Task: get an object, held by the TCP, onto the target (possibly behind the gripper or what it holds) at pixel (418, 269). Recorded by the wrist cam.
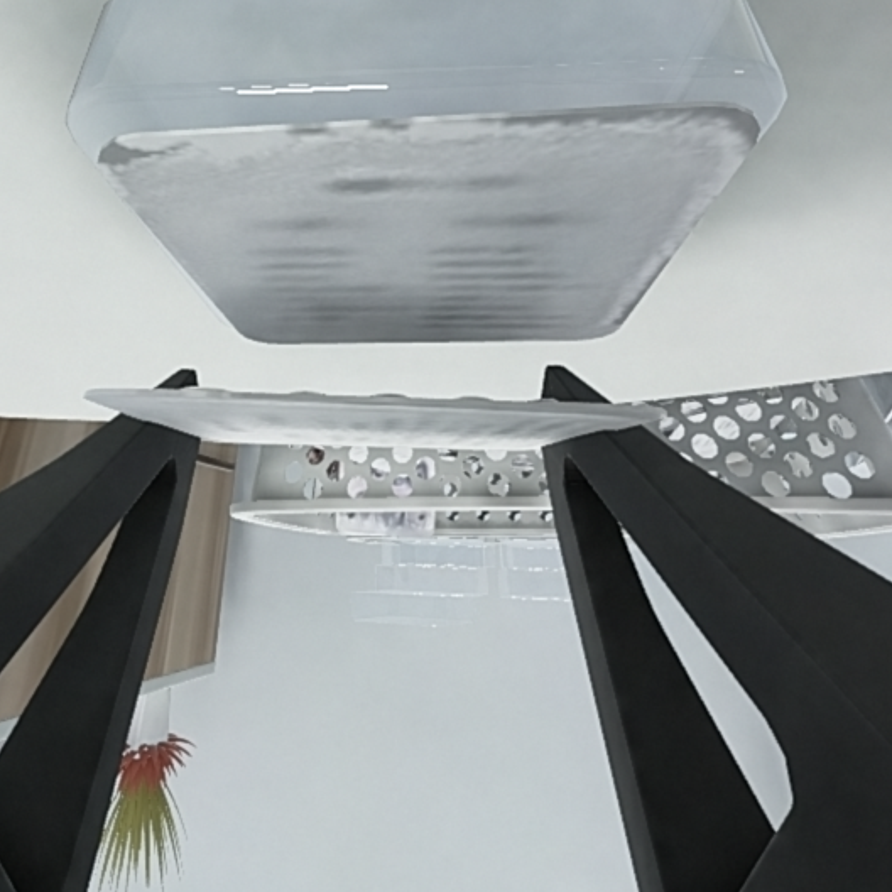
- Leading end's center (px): (367, 409)
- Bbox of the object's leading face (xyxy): [160, 379, 581, 428]
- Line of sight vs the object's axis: 83°
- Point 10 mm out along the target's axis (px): (420, 342)
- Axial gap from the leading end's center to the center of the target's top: 13.8 mm
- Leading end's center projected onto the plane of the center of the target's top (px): (368, 321)

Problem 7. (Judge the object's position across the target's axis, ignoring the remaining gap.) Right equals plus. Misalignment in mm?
-7.5 mm

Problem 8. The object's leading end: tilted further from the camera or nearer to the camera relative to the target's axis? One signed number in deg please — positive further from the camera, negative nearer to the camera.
-5

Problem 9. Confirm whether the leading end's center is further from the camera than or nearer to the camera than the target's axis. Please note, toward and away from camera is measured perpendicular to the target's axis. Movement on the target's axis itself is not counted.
Further

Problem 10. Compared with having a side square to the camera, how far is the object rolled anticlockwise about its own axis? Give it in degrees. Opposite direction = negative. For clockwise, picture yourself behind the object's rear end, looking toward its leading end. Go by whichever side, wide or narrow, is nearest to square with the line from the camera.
-1

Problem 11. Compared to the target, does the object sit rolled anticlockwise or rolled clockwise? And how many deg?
7° clockwise
